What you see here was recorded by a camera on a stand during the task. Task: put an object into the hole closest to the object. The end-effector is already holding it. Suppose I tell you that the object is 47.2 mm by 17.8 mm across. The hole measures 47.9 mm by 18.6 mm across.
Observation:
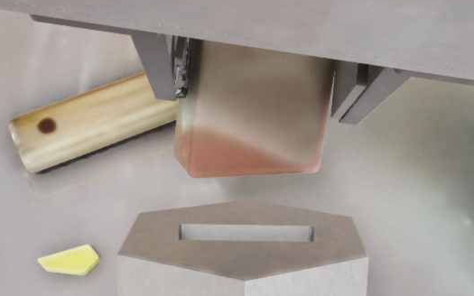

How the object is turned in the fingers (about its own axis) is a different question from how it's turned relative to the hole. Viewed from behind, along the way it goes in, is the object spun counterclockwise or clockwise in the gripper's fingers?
counterclockwise
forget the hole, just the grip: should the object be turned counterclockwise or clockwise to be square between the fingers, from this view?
clockwise
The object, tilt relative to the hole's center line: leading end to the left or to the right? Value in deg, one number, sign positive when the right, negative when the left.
-5
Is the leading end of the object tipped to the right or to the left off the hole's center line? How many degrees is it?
5° left
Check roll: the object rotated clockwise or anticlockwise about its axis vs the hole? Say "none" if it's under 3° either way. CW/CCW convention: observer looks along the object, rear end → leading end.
anticlockwise
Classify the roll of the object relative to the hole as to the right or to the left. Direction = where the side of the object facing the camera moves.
right
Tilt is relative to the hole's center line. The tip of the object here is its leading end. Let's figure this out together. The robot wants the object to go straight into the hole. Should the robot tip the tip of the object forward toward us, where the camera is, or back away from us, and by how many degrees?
Forward toward us, 9 degrees.
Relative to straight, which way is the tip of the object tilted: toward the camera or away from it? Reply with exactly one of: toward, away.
away
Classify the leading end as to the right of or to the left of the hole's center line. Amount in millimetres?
0.5 mm left
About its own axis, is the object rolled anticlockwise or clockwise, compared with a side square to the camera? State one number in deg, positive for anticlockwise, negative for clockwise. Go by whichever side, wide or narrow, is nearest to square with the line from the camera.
23
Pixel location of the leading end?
(246, 167)
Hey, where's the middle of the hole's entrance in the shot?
(247, 232)
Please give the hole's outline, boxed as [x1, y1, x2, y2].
[174, 223, 317, 241]
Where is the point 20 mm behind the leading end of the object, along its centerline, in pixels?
(253, 112)
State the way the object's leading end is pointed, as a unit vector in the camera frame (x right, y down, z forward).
[-0.18, 0.91, 0.38]
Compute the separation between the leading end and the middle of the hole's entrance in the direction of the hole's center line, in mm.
23.3
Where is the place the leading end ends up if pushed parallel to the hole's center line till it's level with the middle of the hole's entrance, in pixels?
(245, 232)
